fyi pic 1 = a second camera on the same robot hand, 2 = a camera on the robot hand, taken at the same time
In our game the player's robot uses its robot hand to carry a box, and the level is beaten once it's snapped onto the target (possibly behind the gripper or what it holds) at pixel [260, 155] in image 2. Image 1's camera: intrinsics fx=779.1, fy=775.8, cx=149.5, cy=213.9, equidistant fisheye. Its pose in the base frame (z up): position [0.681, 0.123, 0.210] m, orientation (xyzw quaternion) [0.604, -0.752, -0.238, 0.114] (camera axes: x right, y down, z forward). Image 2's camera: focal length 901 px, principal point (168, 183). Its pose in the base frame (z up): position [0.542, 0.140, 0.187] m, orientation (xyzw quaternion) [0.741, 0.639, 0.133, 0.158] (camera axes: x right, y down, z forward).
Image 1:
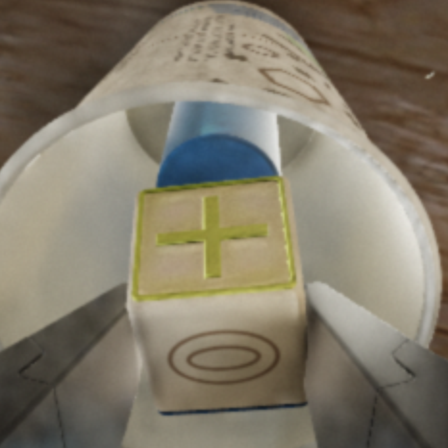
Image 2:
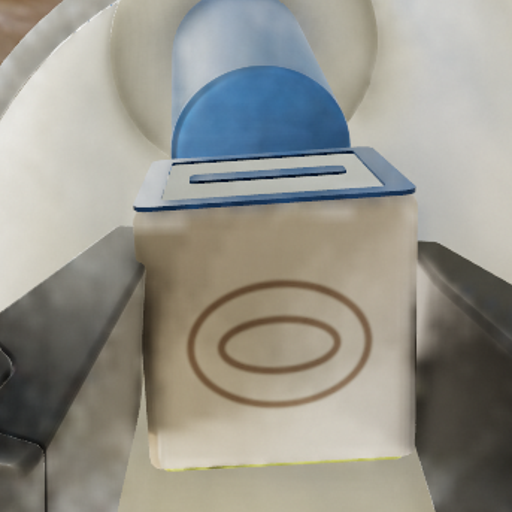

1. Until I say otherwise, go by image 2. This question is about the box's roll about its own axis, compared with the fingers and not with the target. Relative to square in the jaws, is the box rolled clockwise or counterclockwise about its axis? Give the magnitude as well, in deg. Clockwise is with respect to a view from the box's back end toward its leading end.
6° counterclockwise
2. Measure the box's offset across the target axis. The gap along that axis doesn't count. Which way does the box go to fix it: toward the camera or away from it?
Toward the camera, 4 mm.
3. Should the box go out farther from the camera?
No
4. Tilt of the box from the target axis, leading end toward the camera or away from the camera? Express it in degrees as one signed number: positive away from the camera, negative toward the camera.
10
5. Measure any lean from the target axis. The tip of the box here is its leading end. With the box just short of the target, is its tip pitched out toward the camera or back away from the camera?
Back away from the camera
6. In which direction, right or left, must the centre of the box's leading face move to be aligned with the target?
right
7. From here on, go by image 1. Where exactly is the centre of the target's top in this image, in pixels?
(219, 193)
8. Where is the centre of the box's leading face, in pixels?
(220, 239)
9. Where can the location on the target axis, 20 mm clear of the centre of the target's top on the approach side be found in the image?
(215, 238)
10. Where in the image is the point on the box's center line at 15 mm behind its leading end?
(219, 293)
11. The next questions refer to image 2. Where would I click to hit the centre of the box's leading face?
(264, 261)
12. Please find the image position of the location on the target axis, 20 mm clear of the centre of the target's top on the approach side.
(272, 207)
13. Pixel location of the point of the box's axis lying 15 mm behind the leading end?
(275, 302)
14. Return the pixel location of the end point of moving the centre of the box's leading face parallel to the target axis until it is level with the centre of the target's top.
(249, 180)
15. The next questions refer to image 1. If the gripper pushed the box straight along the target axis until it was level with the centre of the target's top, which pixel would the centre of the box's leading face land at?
(225, 176)
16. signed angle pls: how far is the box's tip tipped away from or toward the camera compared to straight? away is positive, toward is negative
-10°
